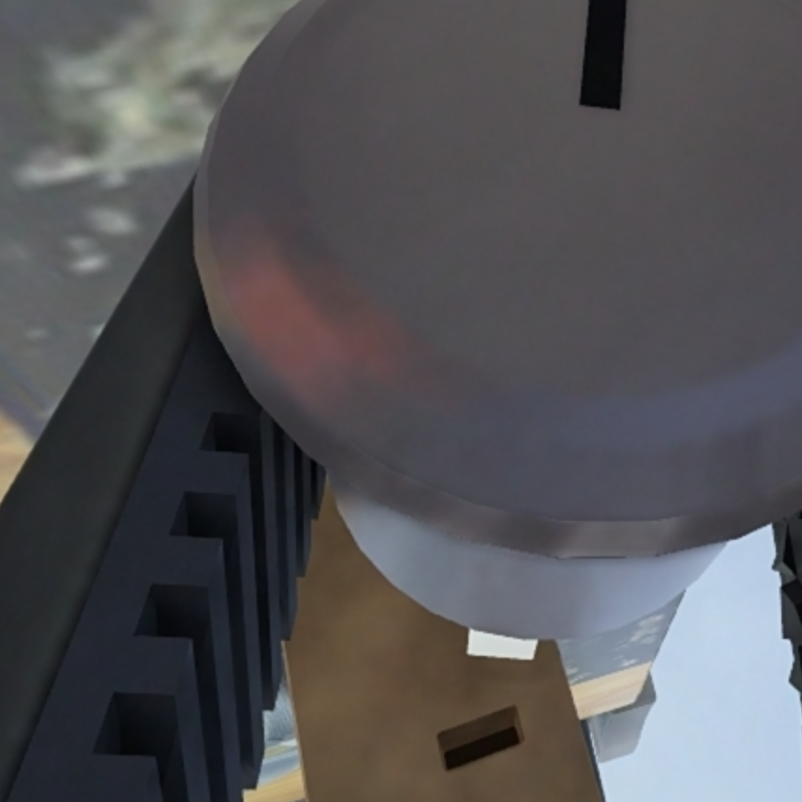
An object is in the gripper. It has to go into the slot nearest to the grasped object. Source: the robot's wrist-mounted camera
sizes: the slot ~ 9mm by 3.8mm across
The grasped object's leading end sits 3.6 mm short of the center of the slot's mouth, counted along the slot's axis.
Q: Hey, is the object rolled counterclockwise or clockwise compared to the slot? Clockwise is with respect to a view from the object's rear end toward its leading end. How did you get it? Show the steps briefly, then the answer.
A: Across its leading end, its midline runs from [468, 645] to [533, 650]
Matched to the slot, that would run from [469, 658] to [532, 637]
So it's rolled about 22° clockwise
=> Clockwise
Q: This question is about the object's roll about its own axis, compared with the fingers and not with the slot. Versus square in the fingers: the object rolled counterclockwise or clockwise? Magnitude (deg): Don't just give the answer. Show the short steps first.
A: Across its leading end, its midline runs from [468, 645] to [533, 650]
Square in the fingers, that would run from [468, 646] to [533, 649]
So it's rolled about 2° clockwise
=> 2° clockwise
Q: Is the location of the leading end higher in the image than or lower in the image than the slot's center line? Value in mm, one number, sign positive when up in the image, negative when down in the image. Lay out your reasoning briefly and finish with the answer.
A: Leading end at [501, 647], slot at [480, 737]
Gap along the axis ≈ 3.6 mm
Pushed straight in, it lands at [501, 654]
Its miss has a component of 83.9 px up in the image
Scale that way ≈ 10.26 px/mm
Offset = 83.9 / 10.26 = 8.2 mm
=> 8.2
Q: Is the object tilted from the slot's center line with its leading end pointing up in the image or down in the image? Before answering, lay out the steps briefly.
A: Leading end at [501, 647]
50 mm back along its center line: [534, 468]
If it were straight, that would be at [496, 516]
The difference has a component of 49.9 px up in the image
At about 13.58 px/mm, that's 49.9 / 13.58 = 3.7 mm
Its rear end leans asin(3.7 / 50) = 4° that way, so its leading end points down in the image
=> Down
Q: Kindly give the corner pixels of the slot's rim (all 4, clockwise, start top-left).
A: [435, 733], [516, 703], [525, 741], [444, 772]
